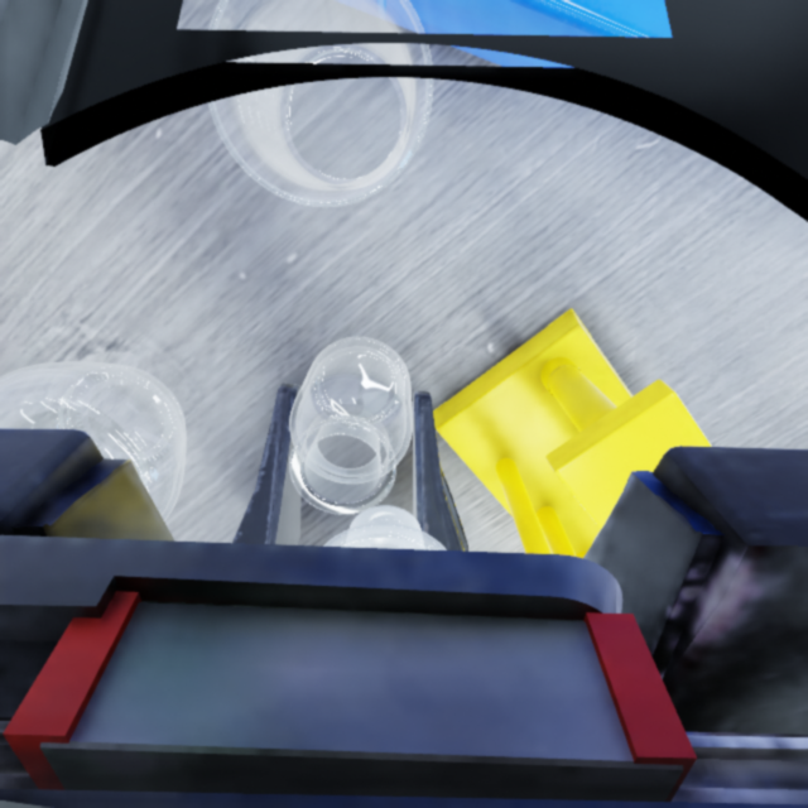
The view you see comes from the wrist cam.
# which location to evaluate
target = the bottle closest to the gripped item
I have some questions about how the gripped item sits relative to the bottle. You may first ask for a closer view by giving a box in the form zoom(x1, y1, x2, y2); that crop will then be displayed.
zoom(280, 350, 580, 650)
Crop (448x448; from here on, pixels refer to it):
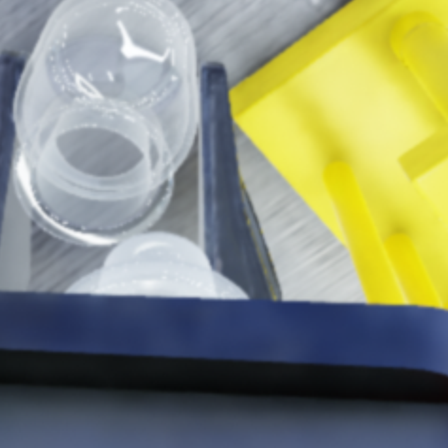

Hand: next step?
Tilt the gripped item's back end 3 deg toward the viewer, pivoting on its leading end. Shift the gripped item 15 mm to the left and 11 mm toward the viewer. Then guide it straight in.

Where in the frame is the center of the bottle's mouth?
(92, 180)

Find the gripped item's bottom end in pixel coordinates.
(157, 277)

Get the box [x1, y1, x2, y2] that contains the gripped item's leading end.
[101, 231, 212, 321]

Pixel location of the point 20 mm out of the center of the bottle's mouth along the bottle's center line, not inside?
(82, 233)

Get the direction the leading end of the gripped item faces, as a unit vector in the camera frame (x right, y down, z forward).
[-0.01, -0.41, 0.91]

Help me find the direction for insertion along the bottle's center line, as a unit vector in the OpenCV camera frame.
[-0.01, -0.37, 0.93]

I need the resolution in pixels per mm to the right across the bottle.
4.9

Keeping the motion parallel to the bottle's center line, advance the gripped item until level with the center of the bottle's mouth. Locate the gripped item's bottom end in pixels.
(158, 233)
